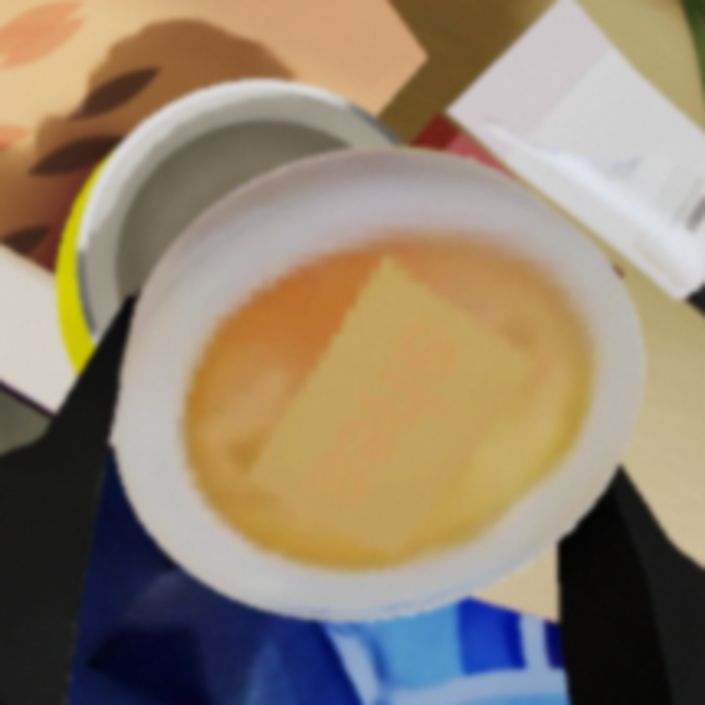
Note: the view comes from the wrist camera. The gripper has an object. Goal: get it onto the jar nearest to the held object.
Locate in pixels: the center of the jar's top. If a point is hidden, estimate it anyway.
(263, 265)
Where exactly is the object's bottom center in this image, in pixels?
(373, 381)
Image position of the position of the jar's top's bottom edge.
(262, 454)
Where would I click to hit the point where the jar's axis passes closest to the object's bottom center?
(259, 261)
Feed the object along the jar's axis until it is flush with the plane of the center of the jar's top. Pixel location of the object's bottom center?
(362, 370)
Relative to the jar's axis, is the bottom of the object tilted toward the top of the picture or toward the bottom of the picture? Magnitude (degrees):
up, 26°
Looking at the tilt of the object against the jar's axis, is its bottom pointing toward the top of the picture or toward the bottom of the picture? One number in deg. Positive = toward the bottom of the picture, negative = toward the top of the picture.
-26
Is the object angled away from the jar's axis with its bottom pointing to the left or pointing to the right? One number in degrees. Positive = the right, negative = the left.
-6
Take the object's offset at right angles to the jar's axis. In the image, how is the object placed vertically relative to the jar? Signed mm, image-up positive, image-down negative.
-17 mm
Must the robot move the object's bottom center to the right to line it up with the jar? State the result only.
no
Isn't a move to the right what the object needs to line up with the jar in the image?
No
